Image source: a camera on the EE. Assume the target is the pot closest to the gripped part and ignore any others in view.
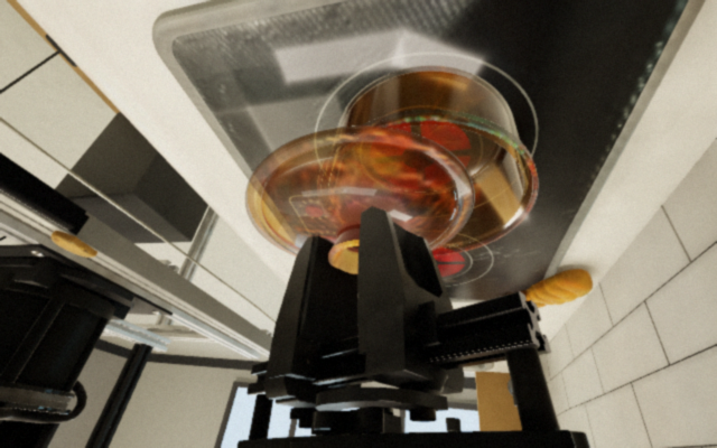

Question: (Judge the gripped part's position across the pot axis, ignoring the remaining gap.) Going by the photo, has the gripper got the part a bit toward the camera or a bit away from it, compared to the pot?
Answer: A bit toward the camera, 9.1 mm.
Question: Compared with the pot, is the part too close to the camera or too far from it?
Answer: Too close
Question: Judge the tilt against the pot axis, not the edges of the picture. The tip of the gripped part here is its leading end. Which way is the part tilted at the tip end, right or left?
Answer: Left
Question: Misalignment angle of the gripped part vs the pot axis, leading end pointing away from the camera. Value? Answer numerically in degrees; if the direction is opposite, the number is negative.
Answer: -0.6
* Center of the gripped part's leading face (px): (359, 213)
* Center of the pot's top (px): (420, 201)
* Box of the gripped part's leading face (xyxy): [246, 125, 473, 263]
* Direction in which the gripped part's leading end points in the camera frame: [-0.01, -0.83, 0.56]
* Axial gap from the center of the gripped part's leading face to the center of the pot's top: 14.6 mm
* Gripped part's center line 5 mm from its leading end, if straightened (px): (358, 223)
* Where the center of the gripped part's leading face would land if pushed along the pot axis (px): (363, 184)
